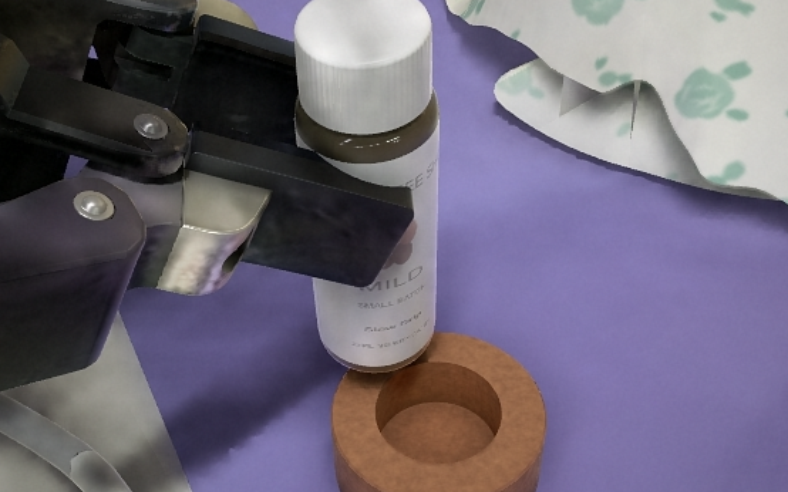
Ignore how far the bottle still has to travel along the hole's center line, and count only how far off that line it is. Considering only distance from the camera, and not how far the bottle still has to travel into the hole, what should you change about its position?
Move it closer to the camera
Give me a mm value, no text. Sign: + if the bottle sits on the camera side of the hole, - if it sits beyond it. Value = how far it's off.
-15.4
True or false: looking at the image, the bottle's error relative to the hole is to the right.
False
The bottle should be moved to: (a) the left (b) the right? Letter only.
b
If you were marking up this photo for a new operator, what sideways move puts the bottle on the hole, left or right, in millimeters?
Right, 12.3 mm
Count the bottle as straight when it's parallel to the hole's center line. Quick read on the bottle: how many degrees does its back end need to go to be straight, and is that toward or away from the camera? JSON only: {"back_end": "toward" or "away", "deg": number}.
{"back_end": "away", "deg": 4.5}
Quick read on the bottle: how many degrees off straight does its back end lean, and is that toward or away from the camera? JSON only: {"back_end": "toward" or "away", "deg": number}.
{"back_end": "toward", "deg": 4.5}
